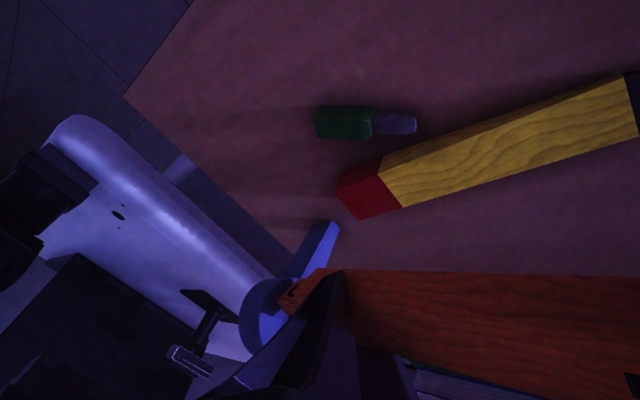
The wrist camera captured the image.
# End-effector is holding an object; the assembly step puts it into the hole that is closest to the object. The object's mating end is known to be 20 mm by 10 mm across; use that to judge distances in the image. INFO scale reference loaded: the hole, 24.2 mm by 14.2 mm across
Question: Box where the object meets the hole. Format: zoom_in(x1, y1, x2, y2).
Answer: zoom_in(230, 220, 380, 370)
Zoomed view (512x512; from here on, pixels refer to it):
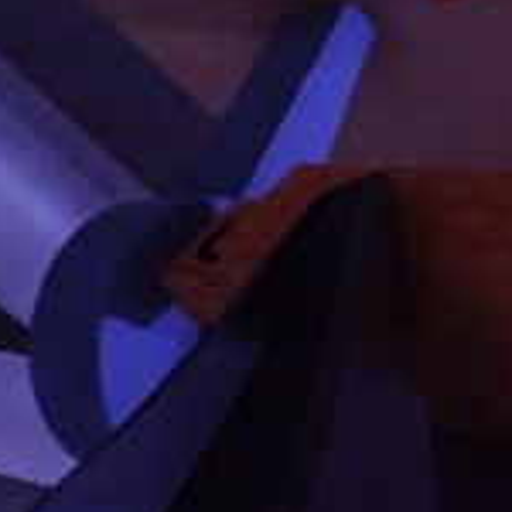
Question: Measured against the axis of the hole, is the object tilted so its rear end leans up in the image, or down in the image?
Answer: down
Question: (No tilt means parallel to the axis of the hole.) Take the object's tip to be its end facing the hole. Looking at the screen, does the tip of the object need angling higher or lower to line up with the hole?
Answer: Lower
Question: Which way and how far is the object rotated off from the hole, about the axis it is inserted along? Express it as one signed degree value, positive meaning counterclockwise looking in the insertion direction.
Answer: -18°
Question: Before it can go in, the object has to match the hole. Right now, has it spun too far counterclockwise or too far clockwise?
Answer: clockwise
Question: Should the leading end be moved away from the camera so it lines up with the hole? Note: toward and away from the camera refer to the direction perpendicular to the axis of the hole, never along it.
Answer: yes
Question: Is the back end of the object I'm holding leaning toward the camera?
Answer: Yes.
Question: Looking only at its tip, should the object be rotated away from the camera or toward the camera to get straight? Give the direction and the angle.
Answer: Toward the camera, 7°
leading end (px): [208, 257]
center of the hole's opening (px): [216, 339]
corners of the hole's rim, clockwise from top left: [219, 255], [269, 297], [213, 426], [157, 385]
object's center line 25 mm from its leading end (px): [292, 270]
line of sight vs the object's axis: 32 degrees
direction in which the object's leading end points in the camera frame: [-0.59, 0.15, 0.79]
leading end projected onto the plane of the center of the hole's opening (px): [192, 256]
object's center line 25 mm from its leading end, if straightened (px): [308, 257]
